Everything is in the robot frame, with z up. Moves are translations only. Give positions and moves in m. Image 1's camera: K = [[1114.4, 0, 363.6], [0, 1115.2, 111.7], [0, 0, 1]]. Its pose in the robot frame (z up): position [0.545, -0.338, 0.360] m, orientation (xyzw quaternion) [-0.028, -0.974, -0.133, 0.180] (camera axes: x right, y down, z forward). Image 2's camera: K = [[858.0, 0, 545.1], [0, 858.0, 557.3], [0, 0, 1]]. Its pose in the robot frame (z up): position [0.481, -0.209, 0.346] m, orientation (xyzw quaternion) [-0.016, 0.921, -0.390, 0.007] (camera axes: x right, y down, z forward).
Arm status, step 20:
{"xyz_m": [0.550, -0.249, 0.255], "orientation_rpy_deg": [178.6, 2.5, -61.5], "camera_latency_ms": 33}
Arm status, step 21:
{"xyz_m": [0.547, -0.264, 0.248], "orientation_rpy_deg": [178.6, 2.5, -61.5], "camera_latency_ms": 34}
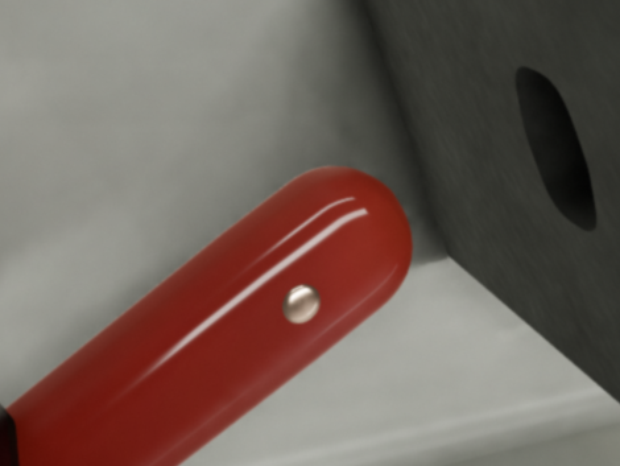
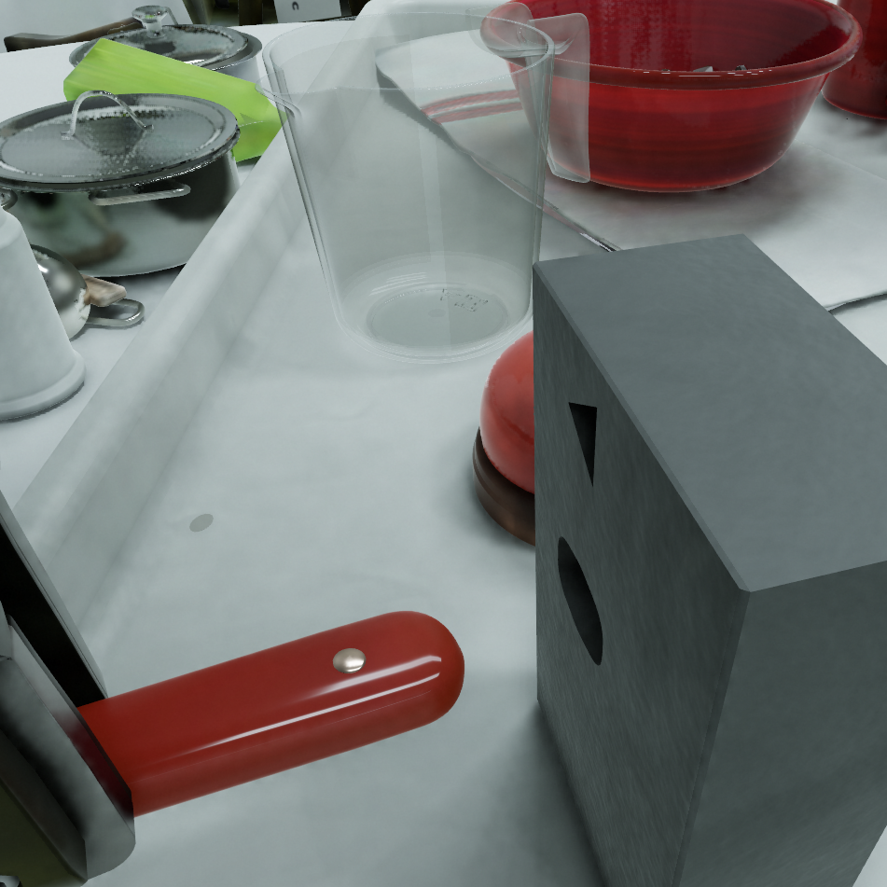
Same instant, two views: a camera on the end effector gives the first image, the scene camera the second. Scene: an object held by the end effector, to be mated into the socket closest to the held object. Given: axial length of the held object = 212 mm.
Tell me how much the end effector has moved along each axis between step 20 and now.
[-0.003, -0.015, -0.007]
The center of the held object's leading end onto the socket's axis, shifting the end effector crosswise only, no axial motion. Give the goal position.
[0.547, -0.264, 0.254]
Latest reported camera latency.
34 ms
